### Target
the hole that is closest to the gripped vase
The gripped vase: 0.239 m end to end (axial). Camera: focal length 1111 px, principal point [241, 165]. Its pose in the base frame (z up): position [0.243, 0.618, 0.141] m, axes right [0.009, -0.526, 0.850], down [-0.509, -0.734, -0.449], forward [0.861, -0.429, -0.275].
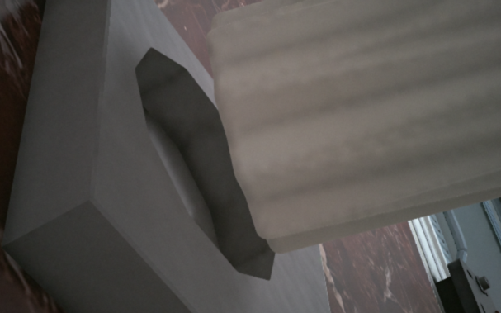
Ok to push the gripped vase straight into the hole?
Not yet. Tilt the gripped vase's tail end 13° toward the top of the picture and 8° to the near side, pivoting on its leading end. Move the gripped vase 3.2 mm toward the bottom of the picture. Then push it straight in.
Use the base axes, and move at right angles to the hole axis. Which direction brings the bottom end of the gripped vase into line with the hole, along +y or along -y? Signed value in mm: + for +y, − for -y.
-3.6
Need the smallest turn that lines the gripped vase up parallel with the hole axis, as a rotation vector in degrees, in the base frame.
[-15, -1, 0]
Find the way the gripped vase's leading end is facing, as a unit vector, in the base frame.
[-0.02, 0.26, -0.97]
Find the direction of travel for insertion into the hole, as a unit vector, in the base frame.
[0.00, 0.00, -1.00]
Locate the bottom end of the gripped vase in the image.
[240, 136]
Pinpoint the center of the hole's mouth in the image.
[210, 163]
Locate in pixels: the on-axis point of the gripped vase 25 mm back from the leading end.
[312, 116]
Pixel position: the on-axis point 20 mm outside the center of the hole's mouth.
[260, 136]
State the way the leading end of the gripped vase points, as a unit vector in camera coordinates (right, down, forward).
[-0.96, 0.25, 0.14]
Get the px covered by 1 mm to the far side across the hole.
0.9
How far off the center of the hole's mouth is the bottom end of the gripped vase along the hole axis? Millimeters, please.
14.4 mm
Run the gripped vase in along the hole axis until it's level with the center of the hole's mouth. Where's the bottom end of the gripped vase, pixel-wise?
[204, 155]
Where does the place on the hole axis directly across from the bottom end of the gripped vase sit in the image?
[246, 143]
